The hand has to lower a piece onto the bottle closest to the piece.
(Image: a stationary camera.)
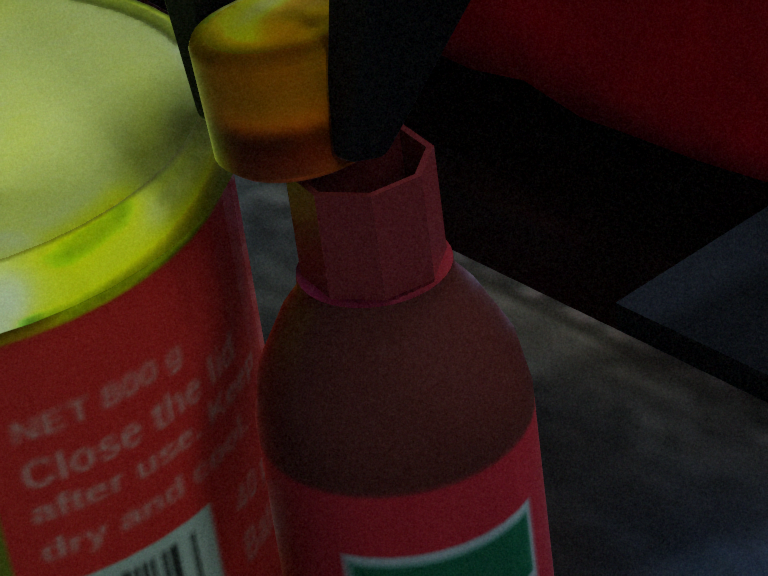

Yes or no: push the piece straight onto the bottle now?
No. Swing the piece's top 4° to the right and 4° nearer to the camera, pivoting on its bottom. Shift the piece 10.2 mm to the right and 4.8 mm nearer to the camera. Then slide it straight on.
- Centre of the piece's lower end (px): [303, 145]
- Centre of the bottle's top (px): [359, 159]
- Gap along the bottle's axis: 2.2 mm
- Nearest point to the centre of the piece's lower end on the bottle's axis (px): [358, 149]
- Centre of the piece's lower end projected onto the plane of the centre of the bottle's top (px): [304, 154]
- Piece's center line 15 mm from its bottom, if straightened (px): [292, 76]
